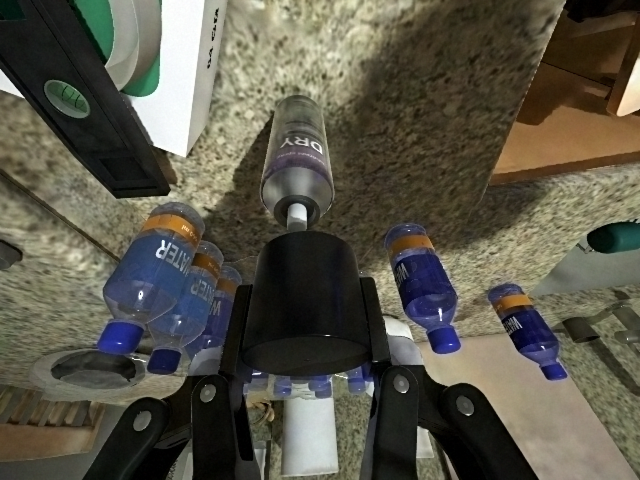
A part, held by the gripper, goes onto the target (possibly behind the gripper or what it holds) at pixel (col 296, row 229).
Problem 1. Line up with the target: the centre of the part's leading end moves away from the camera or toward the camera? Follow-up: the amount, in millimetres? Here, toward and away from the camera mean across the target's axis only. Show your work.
Leading end at [307, 264], target at [296, 229]
Gap along the axis ≈ 27.4 mm
Pushed straight on, it lands at [306, 227]
Its miss has a component of 1.1 px toward the camera
Scale that way ≈ 1.17 px/mm
Offset = 1.1 / 1.17 = 0.9 mm
Answer: away, 0.9 mm

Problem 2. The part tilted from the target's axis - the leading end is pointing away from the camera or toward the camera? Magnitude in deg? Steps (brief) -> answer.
If it were straight, the part would be seen about 54° from end-on
It's seen about 54° from end-on
Its back end leans 54 - 54 = 0°
Answer: 0°

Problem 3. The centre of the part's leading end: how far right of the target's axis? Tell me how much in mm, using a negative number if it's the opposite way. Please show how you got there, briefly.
Leading end at [307, 264], target at [296, 229]
Gap along the axis ≈ 27.4 mm
Pushed straight on, it lands at [306, 227]
Its miss has a component of 10.0 px right
Scale that way ≈ 1.67 px/mm
Offset = 10.0 / 1.67 = 6.0 mm
Answer: 6.0

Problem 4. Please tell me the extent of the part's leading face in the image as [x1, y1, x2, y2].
[257, 230, 356, 290]

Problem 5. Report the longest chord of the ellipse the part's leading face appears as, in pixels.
99 px

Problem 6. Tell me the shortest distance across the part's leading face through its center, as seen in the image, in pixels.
59 px

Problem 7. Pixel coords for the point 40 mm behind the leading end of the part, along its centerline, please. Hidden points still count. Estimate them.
[307, 342]

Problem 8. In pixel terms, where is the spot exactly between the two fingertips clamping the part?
[307, 285]

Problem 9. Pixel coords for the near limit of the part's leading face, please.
[308, 230]

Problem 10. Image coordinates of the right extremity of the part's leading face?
[355, 264]

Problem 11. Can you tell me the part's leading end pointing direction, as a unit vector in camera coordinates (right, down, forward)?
[-0.04, -0.74, 0.67]

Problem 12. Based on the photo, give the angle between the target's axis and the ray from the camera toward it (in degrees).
45°

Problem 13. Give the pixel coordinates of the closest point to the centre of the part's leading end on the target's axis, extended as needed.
[296, 265]
